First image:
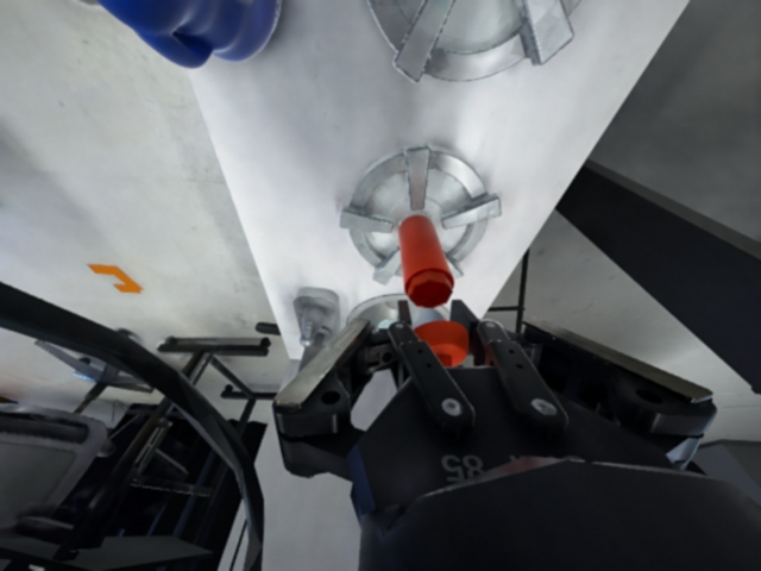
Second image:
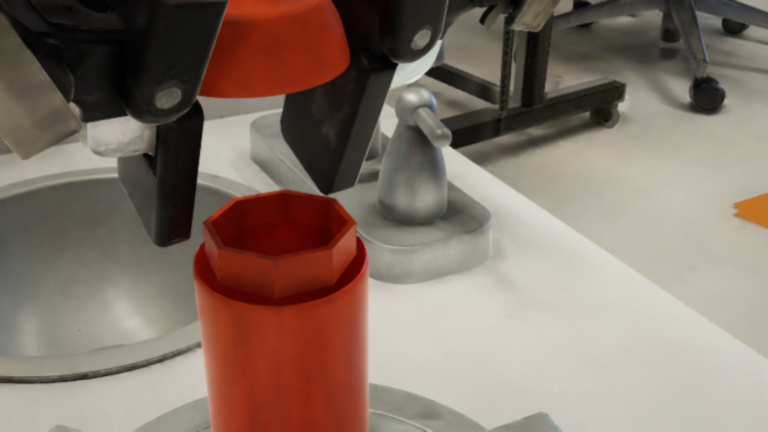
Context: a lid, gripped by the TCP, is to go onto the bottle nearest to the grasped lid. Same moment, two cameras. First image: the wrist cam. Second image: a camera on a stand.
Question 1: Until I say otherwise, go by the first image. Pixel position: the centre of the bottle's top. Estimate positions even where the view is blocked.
(430, 294)
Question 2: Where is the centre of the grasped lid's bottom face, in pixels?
(437, 338)
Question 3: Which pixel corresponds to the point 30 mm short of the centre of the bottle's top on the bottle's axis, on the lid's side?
(436, 332)
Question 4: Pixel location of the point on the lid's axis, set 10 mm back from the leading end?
(439, 353)
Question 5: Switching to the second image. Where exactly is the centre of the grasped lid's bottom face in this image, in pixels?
(252, 64)
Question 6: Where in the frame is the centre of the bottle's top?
(279, 222)
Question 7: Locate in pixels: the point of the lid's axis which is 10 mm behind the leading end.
(248, 9)
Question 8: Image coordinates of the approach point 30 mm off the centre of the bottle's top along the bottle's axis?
(272, 73)
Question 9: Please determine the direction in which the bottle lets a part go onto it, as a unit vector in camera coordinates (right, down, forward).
[-0.01, 0.89, 0.46]
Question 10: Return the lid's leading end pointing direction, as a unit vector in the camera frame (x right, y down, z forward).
[0.01, 0.88, 0.48]
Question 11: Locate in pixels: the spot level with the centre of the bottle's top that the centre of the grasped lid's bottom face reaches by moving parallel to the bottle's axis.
(261, 213)
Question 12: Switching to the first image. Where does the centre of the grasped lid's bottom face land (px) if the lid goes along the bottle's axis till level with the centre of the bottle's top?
(431, 300)
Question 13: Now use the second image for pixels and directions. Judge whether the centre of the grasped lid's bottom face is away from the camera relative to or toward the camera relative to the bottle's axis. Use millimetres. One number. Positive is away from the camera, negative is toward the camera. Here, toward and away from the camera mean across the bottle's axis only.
4
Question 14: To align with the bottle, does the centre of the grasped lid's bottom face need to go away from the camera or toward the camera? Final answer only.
Toward
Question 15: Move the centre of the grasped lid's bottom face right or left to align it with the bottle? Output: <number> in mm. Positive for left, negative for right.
-3
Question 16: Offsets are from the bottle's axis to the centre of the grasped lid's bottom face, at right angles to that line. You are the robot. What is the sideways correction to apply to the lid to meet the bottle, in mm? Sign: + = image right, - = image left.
+3 mm
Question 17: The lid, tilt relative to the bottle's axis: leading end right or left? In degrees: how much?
Right, 1 deg
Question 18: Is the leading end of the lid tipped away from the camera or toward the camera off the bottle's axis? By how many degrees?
Away, 1 deg
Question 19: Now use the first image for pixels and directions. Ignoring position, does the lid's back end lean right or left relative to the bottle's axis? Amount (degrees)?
Right, 1 deg
